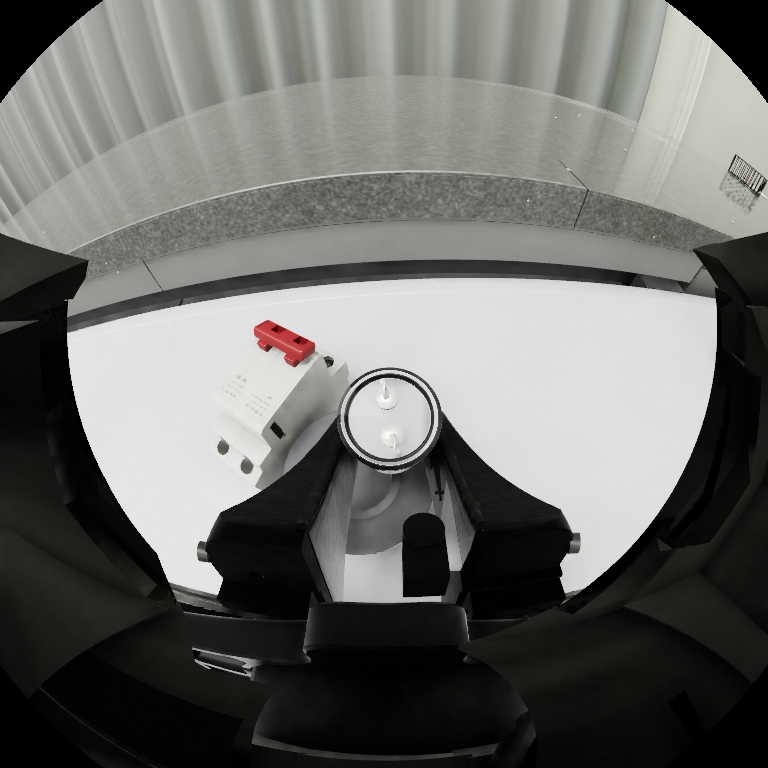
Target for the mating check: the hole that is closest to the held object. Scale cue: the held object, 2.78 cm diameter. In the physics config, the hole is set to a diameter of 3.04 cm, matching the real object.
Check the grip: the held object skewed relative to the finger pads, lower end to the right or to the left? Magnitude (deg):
0°
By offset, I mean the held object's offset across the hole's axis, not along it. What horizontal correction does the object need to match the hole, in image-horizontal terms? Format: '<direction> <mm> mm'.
left 17.3 mm
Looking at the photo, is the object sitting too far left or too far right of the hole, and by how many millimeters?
Too far right, 17.3 mm
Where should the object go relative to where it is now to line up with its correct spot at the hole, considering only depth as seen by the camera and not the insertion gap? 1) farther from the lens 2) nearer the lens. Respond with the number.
2
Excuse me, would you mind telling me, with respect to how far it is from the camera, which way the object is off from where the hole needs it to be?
Too far from the camera
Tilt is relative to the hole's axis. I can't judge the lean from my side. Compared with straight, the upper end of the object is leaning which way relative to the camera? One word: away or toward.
toward
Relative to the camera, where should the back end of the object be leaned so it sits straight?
Away from the camera
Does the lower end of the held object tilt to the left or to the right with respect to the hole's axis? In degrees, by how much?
3° right
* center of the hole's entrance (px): x=356, y=476
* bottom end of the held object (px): x=390, y=438
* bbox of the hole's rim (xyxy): [322, 444, 391, 511]
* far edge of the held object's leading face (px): x=382, y=404
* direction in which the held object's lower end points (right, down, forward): [0.03, 0.29, 0.96]
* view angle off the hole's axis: 15°
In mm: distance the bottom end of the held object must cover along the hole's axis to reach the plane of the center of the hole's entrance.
Hard to tell from nearly end-on: roughly 13 to 29 mm. A look from the side would help.
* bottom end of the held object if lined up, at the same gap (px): x=351, y=465
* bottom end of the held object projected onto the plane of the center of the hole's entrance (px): x=391, y=452
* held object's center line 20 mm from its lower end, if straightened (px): x=390, y=418
